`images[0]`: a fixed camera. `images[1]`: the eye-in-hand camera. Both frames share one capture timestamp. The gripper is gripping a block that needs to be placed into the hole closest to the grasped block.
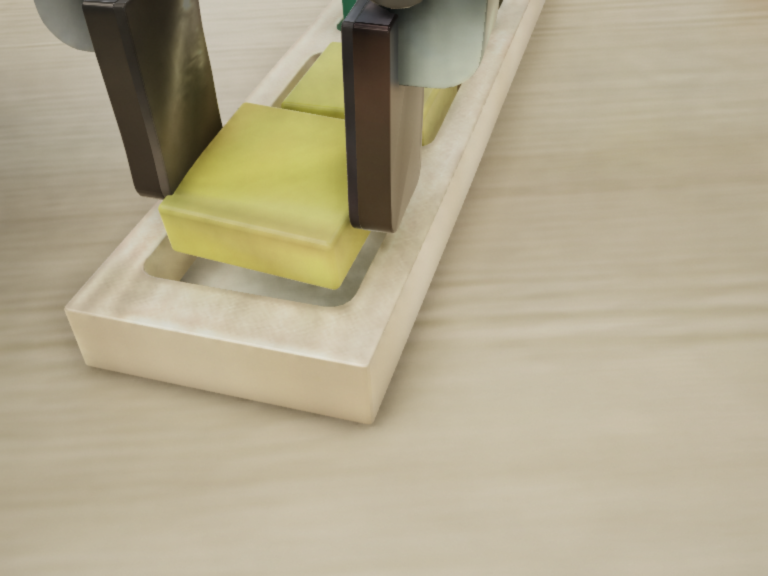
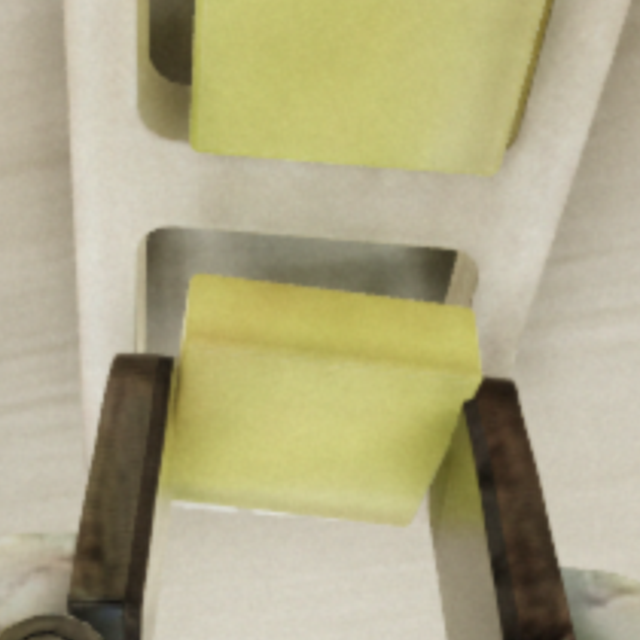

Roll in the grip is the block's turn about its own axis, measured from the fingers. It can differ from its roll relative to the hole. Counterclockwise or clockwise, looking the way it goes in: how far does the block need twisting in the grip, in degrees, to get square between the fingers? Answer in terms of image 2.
counterclockwise, 6 degrees
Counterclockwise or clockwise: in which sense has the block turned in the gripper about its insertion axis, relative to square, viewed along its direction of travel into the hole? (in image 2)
Clockwise
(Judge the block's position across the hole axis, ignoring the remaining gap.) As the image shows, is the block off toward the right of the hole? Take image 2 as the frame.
Yes
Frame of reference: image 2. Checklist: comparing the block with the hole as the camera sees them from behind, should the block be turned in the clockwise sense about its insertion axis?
No
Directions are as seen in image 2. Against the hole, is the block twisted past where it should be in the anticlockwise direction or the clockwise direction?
clockwise
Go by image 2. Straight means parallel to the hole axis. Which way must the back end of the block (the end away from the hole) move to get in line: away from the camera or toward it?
Toward it
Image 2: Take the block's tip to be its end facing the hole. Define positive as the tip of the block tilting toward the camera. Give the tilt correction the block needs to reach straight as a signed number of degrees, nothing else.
-7
